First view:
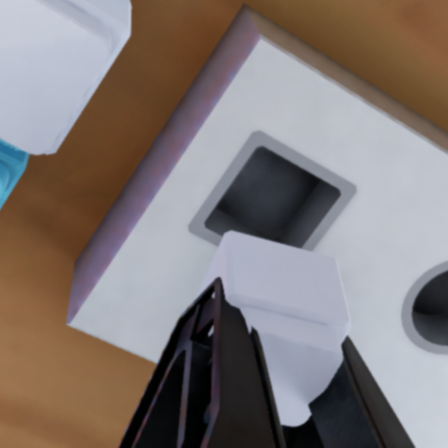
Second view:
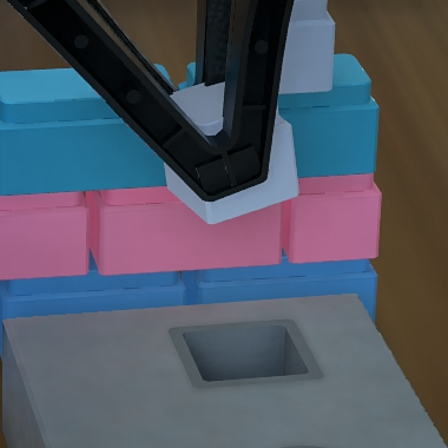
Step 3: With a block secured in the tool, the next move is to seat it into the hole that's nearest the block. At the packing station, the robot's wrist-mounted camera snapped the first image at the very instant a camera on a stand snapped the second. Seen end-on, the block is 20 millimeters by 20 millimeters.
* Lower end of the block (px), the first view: (261, 287)
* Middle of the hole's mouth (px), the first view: (273, 208)
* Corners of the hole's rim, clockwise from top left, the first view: (258, 143), (343, 191), (286, 268), (201, 225)
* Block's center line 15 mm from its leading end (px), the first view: (268, 353)
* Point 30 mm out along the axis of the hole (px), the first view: (298, 288)
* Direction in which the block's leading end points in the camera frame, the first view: [-0.08, -0.52, 0.85]
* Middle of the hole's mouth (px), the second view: (244, 352)
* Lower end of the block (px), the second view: (233, 192)
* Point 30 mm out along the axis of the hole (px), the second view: (250, 216)
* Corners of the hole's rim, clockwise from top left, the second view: (181, 332), (284, 324), (310, 373), (203, 381)
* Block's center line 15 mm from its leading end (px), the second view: (224, 124)
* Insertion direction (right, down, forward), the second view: [-0.03, 0.91, 0.42]
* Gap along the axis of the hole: 32.2 mm
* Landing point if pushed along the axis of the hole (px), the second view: (227, 337)
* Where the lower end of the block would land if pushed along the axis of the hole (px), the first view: (240, 200)
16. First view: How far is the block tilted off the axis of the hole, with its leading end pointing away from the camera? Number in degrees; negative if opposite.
-7
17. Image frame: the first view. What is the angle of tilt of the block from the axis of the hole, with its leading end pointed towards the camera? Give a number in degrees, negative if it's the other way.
7
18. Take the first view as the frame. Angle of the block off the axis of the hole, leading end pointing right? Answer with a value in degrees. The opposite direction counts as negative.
6
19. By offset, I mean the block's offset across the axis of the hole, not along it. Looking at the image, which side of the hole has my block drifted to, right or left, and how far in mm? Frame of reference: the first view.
Left, 6.1 mm
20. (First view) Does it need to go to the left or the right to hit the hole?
right
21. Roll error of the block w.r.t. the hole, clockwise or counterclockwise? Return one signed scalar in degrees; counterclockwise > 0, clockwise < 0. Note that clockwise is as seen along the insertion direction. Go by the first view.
13
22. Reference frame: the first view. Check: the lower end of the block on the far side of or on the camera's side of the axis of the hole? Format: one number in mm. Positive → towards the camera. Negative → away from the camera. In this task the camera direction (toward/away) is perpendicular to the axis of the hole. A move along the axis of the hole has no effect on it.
3.9
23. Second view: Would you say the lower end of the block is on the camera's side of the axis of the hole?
No
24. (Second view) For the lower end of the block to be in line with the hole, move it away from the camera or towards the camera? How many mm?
6.3 mm towards
